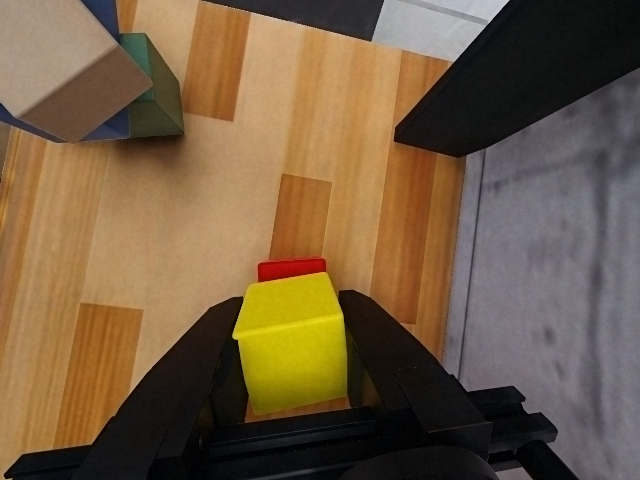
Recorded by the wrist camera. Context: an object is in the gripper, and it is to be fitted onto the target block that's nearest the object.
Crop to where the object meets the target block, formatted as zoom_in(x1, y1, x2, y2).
zoom_in(210, 210, 400, 400)
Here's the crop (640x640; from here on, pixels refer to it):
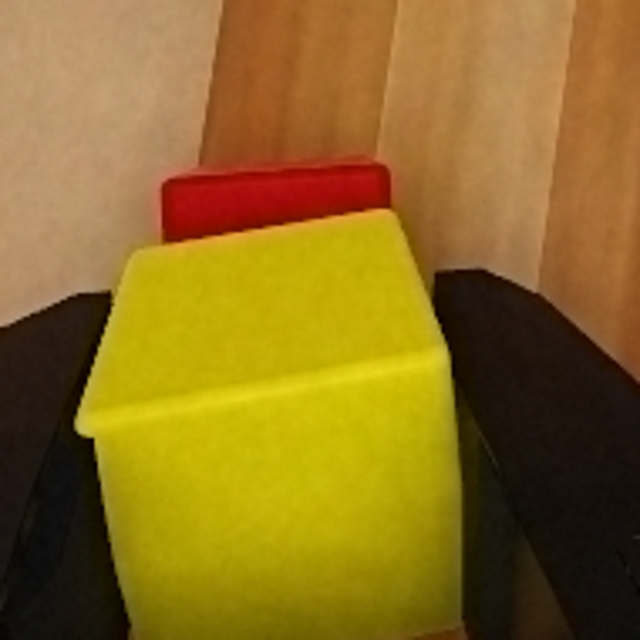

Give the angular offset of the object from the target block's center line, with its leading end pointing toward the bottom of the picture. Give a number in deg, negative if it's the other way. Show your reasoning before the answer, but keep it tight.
Leading end at (283, 336)
20 mm back along its center line: (289, 456)
If it were straight, that would be at (280, 393)
The difference has a component of 67.9 px toward the bottom of the picture
At about 10.79 px/mm, that's 67.9 / 10.79 = 6.3 mm
Its rear end leans asin(6.3 / 20) = 18° that way, so its leading end points toward the top of the picture
=> -18

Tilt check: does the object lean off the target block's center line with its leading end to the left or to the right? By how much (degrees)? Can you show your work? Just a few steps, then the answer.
Leading end at (283, 336)
20 mm back along its center line: (289, 456)
If it were straight, that would be at (280, 393)
The difference has a component of 8.8 px to the right
At about 10.73 px/mm, that's 8.8 / 10.73 = 0.8 mm
Its rear end leans asin(0.8 / 20) = 2° that way, so its leading end points to the left
=> 2 degrees left

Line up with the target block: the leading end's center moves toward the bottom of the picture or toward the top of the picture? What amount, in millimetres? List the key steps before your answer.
Leading end at (283, 336), target block at (282, 285)
Gap along the axis ≈ 7.7 mm
Pushed straight on, it lands at (283, 320)
Its miss has a component of 34.8 px toward the bottom of the picture
Scale that way ≈ 7.86 px/mm
Offset = 34.8 / 7.86 = 4.4 mm
=> 4.4 mm up

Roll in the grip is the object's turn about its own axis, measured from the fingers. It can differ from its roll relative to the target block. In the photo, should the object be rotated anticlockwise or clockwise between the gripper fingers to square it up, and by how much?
It should be rotated 6° clockwise between the fingers.

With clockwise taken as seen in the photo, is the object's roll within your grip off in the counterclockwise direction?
Yes

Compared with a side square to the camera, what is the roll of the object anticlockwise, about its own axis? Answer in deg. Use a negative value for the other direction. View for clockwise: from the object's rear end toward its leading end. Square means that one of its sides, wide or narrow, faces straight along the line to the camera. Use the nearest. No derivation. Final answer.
+6

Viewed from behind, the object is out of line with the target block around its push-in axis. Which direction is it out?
Counterclockwise

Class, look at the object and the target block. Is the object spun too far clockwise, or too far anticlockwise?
anticlockwise

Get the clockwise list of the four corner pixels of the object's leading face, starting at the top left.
(129, 247), (393, 202), (419, 414), (179, 461)

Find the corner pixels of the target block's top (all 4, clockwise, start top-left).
(157, 179), (390, 162), (405, 388), (171, 412)

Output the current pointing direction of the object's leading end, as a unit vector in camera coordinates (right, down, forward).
[-0.13, -0.28, 0.95]

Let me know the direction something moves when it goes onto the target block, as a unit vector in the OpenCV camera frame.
[-0.10, 0.03, 0.99]
